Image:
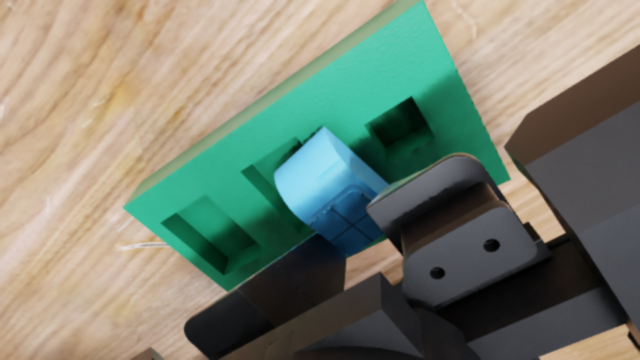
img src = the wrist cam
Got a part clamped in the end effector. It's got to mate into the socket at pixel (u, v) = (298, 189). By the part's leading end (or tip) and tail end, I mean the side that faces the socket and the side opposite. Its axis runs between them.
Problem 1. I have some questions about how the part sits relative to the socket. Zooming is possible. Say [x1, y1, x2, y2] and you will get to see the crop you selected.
[220, 20, 540, 340]
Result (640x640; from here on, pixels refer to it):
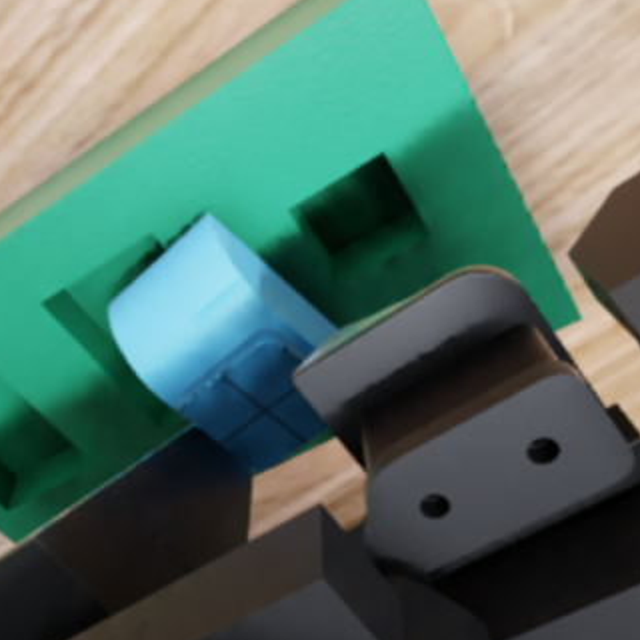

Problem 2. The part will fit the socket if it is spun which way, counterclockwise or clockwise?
clockwise

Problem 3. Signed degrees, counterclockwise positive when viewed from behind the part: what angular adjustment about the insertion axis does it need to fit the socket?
-10.5

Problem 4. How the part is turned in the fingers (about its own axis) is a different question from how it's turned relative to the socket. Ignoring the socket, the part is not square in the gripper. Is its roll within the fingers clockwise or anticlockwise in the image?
Anticlockwise

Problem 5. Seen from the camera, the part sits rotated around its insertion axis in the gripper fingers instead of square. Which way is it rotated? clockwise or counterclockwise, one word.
counterclockwise

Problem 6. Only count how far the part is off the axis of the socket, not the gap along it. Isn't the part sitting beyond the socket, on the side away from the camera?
No

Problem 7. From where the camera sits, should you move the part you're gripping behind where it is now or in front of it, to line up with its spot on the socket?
Behind

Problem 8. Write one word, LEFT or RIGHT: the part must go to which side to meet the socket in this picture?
LEFT

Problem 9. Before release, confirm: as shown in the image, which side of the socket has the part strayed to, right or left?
Right
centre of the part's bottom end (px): (233, 323)
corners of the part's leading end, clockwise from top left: (108, 304), (208, 211), (353, 342), (254, 417)
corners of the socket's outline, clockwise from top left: (40, 303), (151, 232), (266, 374), (162, 429)
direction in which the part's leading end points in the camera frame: [-0.01, -0.55, 0.83]
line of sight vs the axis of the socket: 35.3 degrees
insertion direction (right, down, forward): [0.01, -0.55, 0.83]
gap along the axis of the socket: 11.3 mm
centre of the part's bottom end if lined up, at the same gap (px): (154, 367)
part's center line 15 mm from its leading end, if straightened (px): (235, 363)
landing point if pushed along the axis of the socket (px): (231, 297)
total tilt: 0.9 degrees
